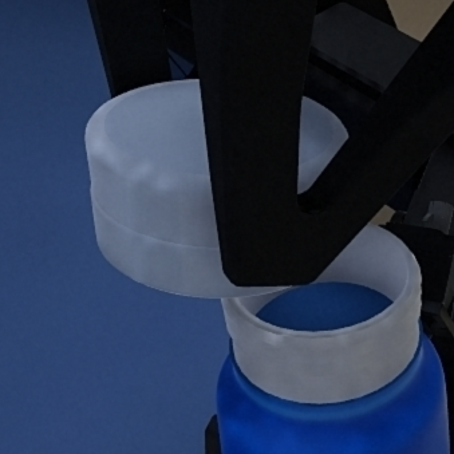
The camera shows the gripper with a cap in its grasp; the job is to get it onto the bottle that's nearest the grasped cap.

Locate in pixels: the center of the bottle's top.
(321, 272)

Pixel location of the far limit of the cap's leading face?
(221, 174)

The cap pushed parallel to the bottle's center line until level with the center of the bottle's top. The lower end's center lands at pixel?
(230, 257)

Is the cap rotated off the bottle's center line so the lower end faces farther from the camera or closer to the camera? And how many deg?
3° closer

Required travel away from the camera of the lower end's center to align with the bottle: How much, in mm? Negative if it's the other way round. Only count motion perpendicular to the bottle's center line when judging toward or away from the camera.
-7.7

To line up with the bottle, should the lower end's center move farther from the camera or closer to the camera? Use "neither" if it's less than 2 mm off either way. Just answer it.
Closer

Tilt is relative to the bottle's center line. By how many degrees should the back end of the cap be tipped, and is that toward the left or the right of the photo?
7°, toward the left.

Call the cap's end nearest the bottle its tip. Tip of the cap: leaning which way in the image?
Left
